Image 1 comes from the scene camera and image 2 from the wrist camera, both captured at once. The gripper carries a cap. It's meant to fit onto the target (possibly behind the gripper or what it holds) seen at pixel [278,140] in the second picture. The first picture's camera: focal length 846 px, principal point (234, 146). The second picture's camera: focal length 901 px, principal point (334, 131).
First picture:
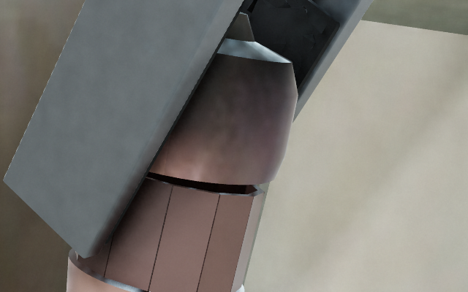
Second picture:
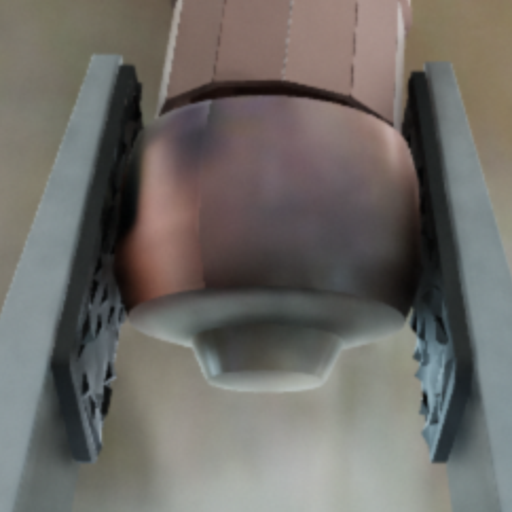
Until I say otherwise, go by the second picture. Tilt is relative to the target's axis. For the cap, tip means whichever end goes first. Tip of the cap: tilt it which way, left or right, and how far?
4° to the right

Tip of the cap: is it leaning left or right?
Left.

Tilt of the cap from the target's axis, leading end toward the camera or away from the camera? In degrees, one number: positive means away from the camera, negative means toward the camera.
0

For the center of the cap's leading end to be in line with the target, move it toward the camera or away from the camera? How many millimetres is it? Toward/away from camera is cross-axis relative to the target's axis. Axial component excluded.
0 mm
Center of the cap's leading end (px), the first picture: (182, 157)
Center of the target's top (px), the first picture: (179, 171)
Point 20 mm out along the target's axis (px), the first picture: (202, 74)
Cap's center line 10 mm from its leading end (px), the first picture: (191, 109)
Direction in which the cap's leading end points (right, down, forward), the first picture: [-0.19, 0.97, 0.17]
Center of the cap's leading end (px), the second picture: (272, 159)
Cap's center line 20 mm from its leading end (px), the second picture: (268, 300)
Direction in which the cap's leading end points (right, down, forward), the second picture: [0.00, -0.90, 0.43]
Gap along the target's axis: 3 mm
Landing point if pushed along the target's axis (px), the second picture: (274, 141)
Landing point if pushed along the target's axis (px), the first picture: (179, 171)

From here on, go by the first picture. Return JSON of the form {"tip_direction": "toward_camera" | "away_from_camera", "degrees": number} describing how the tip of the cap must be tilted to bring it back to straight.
{"tip_direction": "toward_camera", "degrees": 3}

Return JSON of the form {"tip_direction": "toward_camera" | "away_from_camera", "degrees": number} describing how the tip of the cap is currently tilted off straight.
{"tip_direction": "away_from_camera", "degrees": 3}
